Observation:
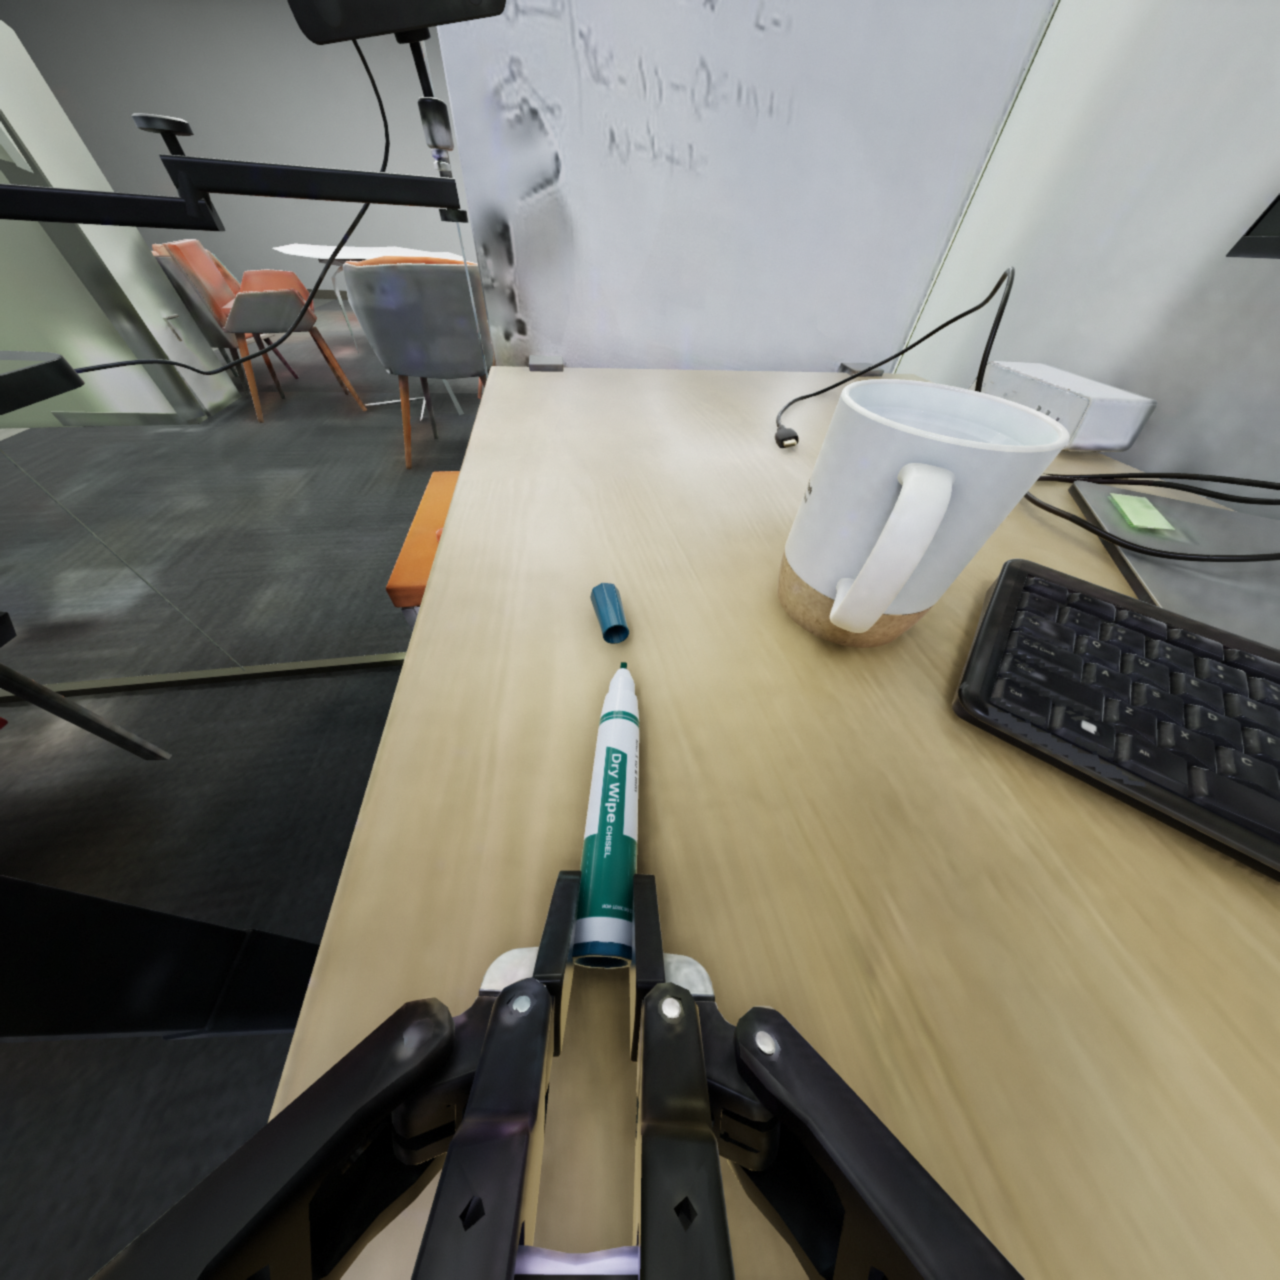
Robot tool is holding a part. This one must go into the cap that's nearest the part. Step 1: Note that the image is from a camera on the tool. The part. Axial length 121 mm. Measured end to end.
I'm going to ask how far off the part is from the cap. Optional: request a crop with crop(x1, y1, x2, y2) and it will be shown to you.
crop(570, 590, 690, 710)
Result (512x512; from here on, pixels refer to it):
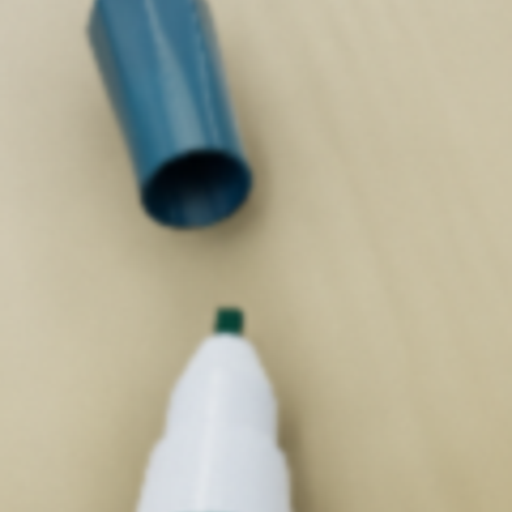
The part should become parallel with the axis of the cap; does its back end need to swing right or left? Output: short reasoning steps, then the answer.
Leading end at [230, 312]
20 mm back along its center line: [220, 440]
If it were straight, that would be at [268, 445]
The difference has a component of 44.0 px left
At about 8.95 px/mm, that's 44.0 / 8.95 = 4.9 mm
Its back end leans asin(4.9 / 20) = 14° that way, so its leading end points right
Answer: right
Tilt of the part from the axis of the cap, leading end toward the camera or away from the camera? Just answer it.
away
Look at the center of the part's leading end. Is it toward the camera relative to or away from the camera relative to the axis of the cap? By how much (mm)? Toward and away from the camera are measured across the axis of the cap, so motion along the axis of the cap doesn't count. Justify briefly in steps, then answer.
Leading end at [230, 312], cap at [196, 189]
Gap along the axis ≈ 17.7 mm
Pushed straight in, it lands at [200, 209]
Its miss has a component of 19.9 px away from the camera
Scale that way ≈ 5.42 px/mm
Offset = 19.9 / 5.42 = 3.7 mm
Answer: away, 3.7 mm
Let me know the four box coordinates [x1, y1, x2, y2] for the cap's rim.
[145, 151, 246, 225]
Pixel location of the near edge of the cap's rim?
[186, 154]
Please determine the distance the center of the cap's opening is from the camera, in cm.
21.2 cm
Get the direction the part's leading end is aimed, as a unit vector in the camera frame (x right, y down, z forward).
[0.02, -0.67, 0.74]
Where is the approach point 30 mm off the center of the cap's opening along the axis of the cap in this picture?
[249, 373]
